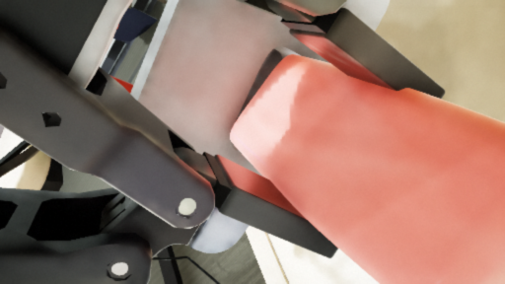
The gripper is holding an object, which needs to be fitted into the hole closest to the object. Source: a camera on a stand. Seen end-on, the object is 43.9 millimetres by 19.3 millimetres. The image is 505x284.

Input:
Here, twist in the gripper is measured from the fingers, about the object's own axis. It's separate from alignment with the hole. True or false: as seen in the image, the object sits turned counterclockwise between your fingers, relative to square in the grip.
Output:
False
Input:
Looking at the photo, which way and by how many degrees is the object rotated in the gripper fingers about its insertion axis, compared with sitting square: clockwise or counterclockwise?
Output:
clockwise, 6°
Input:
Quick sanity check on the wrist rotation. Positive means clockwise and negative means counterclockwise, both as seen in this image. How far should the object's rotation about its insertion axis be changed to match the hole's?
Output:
-12°
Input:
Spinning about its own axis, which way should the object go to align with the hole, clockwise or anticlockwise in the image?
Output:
It should go anticlockwise.
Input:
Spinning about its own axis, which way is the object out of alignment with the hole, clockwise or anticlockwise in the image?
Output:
It's out clockwise.
